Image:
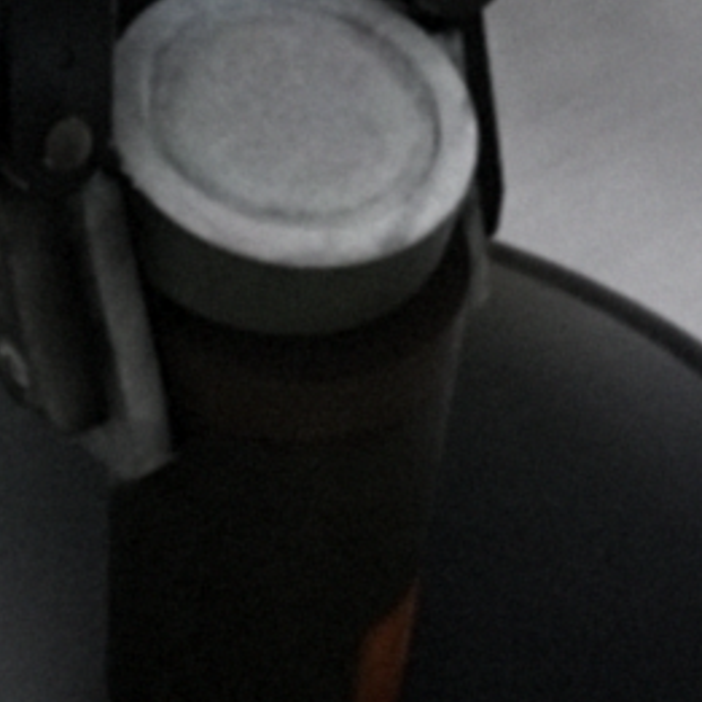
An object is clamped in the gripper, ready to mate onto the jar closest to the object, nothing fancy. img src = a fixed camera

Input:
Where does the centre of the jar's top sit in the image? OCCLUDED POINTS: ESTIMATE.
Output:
(292, 247)
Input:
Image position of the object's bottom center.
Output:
(271, 184)
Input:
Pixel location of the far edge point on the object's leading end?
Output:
(287, 51)
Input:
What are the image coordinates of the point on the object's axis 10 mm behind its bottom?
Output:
(287, 126)
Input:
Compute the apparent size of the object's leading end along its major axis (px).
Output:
365
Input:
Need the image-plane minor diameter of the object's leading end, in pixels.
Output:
279
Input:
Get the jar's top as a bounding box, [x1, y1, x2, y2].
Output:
[113, 130, 471, 379]
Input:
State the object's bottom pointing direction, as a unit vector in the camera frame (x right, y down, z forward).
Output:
[-0.13, 0.61, 0.78]
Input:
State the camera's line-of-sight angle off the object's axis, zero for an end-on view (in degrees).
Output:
40
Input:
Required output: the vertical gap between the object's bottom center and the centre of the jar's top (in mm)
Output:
6.5
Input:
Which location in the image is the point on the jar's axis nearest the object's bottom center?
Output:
(296, 204)
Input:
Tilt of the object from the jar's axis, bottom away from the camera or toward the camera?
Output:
Away
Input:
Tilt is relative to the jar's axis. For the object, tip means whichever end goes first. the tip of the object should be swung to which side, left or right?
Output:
right
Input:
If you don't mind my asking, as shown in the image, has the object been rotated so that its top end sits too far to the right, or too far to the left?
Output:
Its top end sits 7° too far to the right.
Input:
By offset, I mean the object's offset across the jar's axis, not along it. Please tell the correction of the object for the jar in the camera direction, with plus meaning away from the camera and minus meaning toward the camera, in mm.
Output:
-3.0 mm
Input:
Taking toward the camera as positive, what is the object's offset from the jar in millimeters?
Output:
-3.0 mm
